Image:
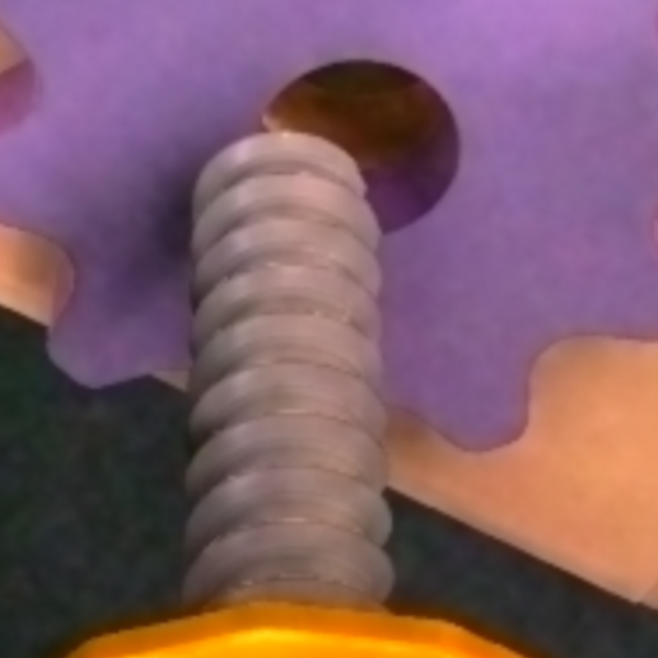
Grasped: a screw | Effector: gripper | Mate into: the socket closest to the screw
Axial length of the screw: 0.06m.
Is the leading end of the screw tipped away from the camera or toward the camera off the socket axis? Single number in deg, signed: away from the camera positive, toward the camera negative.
-10
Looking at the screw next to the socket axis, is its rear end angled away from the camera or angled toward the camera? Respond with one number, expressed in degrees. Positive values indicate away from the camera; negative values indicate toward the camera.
10
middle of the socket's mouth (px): (357, 153)
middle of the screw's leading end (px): (279, 189)
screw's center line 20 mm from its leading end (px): (280, 418)
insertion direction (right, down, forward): [0.00, -0.67, 0.75]
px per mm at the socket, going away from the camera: 13.3
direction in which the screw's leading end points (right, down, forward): [0.00, -0.78, 0.62]
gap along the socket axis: 4.3 mm
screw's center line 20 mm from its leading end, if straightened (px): (281, 375)
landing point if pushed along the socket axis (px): (278, 153)
